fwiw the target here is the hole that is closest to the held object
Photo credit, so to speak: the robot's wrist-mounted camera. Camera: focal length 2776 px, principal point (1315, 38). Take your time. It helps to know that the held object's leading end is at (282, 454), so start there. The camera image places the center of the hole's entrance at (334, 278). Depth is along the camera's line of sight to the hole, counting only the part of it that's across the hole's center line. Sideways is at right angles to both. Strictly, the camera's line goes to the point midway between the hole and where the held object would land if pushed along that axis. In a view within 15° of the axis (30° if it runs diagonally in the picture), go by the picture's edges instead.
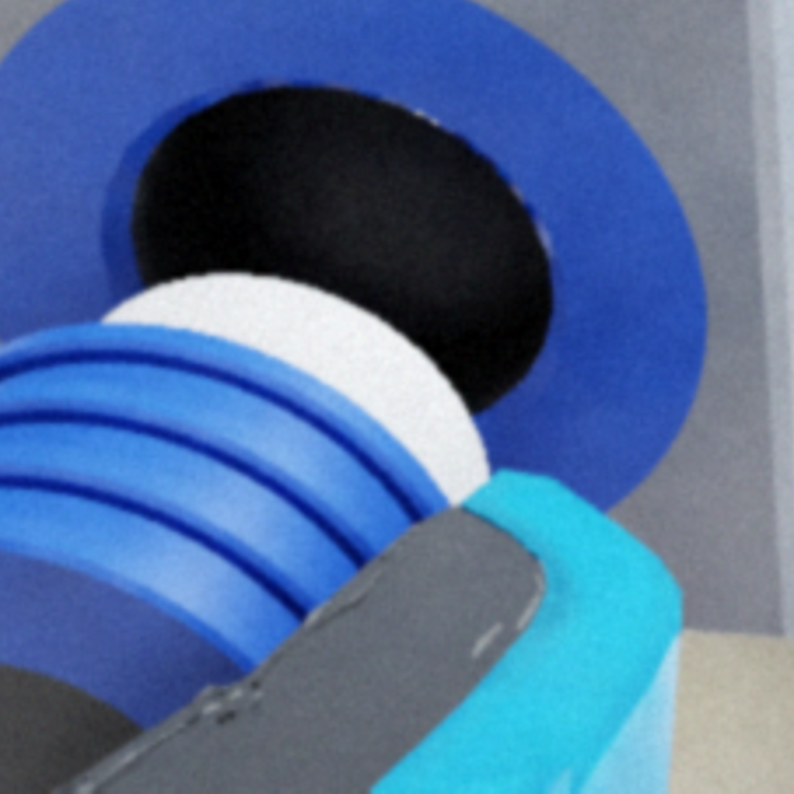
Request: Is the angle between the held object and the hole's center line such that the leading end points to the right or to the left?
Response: Right
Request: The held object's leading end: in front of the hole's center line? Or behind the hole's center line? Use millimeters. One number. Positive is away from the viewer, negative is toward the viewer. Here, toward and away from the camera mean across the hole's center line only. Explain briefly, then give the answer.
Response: Leading end at (282, 454), hole at (334, 278)
Gap along the axis ≈ 15.3 mm
Pushed straight in, it lands at (352, 333)
Its miss has a component of 40.4 px away from the viewer
Scale that way ≈ 10.02 px/mm
Offset = 40.4 / 10.02 = 4.0 mm
Final answer: 4.0
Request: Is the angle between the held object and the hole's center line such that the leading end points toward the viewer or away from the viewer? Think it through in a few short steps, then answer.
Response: Leading end at (282, 454)
30 mm back along its center line: (89, 722)
If it were straight, that would be at (112, 745)
The difference has a component of 10.7 px toward the viewer
At about 10.99 px/mm, that's 10.7 / 10.99 = 1.0 mm
Its back end leans asin(1.0 / 30) = 2° that way, so its leading end points away from the viewer
Final answer: Away
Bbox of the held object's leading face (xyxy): [69, 269, 495, 628]
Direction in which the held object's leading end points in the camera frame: [0.08, -0.44, 0.90]
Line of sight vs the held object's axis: 42°
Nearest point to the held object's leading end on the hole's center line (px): (261, 397)
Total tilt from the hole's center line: 4°
